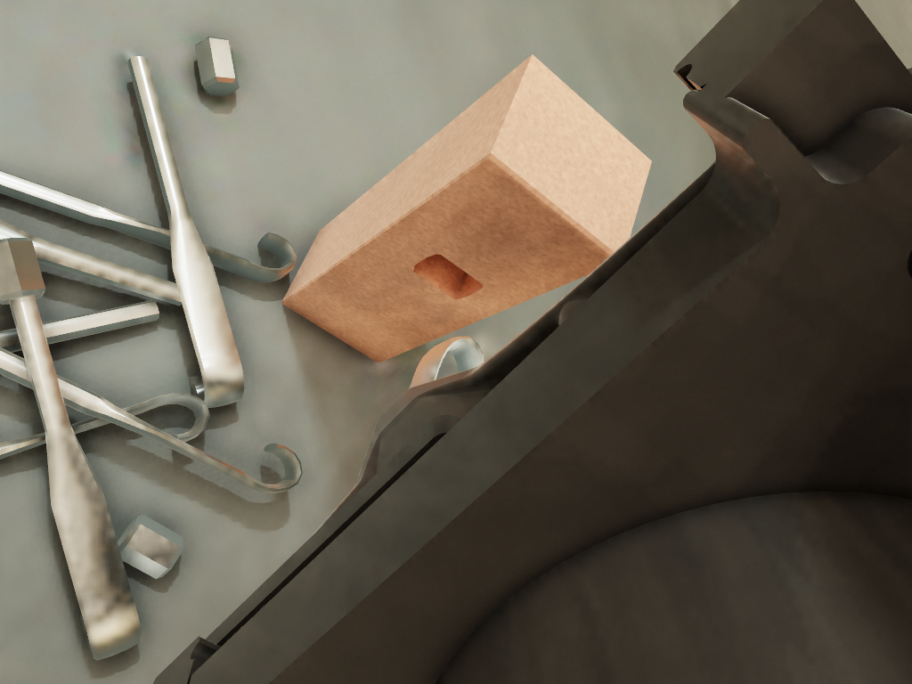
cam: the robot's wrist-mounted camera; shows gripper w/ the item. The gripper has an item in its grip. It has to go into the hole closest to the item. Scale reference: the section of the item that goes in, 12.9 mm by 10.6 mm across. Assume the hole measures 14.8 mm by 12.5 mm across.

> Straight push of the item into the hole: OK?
No. Swing the item's tail end 3° right and 3° to the far side, pivoting on its leading end. Move the item 9.4 mm left and 10.3 mm to the near side. Then slide it straight in.
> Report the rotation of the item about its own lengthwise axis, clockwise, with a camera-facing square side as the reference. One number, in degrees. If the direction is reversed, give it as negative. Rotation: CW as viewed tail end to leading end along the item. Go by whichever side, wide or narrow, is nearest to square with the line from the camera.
24
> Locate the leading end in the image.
(463, 343)
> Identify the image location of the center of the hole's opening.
(447, 277)
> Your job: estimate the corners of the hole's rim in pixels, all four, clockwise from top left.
(408, 268), (436, 251), (486, 287), (456, 301)
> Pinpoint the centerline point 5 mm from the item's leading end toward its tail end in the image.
(455, 360)
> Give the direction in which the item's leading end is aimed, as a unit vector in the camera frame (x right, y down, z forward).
[0.36, -0.79, 0.50]
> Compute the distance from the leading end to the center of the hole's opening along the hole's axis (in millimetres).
9.3
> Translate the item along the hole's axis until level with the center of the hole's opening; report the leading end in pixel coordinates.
(475, 312)
